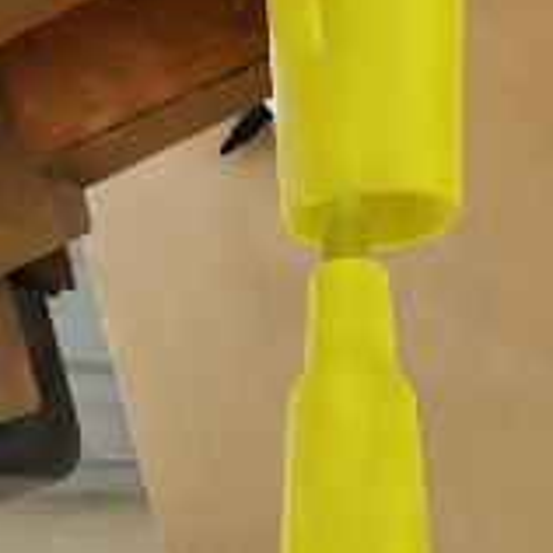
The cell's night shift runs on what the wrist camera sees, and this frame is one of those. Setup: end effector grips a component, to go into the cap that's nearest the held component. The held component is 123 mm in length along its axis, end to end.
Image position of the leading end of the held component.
[345, 187]
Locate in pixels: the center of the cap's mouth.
[370, 221]
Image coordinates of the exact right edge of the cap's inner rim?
[448, 217]
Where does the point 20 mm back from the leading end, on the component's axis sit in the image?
[353, 495]
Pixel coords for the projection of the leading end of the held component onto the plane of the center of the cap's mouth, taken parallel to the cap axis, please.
[345, 174]
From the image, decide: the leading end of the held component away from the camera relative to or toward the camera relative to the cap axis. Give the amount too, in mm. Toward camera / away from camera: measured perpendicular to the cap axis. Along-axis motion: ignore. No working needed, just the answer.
Toward, 9.0 mm
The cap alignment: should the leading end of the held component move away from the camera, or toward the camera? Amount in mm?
Away, 9.0 mm
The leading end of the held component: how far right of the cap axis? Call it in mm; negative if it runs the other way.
-1.6
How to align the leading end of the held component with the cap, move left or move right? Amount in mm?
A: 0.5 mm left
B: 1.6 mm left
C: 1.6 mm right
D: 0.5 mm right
C
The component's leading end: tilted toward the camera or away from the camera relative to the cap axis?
Away
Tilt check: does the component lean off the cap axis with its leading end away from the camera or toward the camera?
Away
